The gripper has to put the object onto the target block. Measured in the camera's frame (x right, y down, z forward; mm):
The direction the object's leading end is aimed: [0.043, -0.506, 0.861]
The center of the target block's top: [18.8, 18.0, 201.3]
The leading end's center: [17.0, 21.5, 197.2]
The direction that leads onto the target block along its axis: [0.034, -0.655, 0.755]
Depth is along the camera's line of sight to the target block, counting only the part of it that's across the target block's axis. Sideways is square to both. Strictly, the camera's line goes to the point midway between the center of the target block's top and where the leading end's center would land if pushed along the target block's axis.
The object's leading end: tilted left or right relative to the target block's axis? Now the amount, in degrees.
left, 0.4°
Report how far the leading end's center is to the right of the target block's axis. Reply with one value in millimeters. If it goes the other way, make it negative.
-1.7
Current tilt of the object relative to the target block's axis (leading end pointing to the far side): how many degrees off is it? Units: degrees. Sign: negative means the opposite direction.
+10.5
